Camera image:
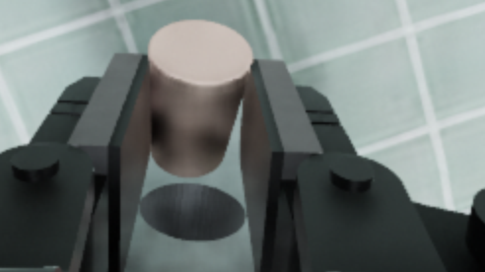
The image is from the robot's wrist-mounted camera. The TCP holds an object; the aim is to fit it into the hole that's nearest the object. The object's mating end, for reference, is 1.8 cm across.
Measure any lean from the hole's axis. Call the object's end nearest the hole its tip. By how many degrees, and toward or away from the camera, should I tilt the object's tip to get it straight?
23.9 degrees, toward the camera.
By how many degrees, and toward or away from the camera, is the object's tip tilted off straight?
23.9 degrees, away from the camera.
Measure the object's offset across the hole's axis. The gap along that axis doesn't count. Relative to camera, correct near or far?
Near
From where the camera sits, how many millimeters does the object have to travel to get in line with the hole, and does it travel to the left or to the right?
2.7 mm, to the right
